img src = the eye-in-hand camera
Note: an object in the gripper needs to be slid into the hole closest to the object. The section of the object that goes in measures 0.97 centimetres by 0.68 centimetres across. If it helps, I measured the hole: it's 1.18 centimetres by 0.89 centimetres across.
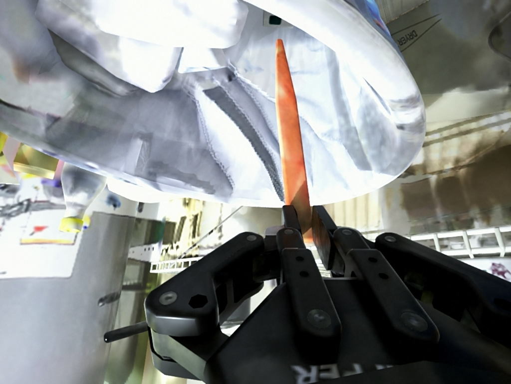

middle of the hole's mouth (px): (275, 20)
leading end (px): (279, 41)
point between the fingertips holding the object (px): (301, 218)
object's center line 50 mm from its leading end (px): (282, 75)
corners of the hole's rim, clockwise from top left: (270, 15), (281, 16), (280, 24), (269, 23)
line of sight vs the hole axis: 35°
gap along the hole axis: 32 mm
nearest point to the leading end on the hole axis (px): (275, 42)
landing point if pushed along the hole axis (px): (278, 19)

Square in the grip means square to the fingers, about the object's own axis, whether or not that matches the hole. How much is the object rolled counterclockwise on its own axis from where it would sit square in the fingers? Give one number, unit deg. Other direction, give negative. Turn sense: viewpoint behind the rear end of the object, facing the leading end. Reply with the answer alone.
-5

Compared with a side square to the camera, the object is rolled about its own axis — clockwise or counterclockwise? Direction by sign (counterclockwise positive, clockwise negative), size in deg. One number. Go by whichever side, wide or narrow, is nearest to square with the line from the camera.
-15

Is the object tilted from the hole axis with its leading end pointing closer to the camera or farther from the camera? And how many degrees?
farther, 5°

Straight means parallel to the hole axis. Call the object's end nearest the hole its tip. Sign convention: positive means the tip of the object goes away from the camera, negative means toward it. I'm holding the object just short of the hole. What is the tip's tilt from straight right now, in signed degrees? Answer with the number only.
5

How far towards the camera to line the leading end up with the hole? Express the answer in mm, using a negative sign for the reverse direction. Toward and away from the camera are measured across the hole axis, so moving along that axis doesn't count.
0
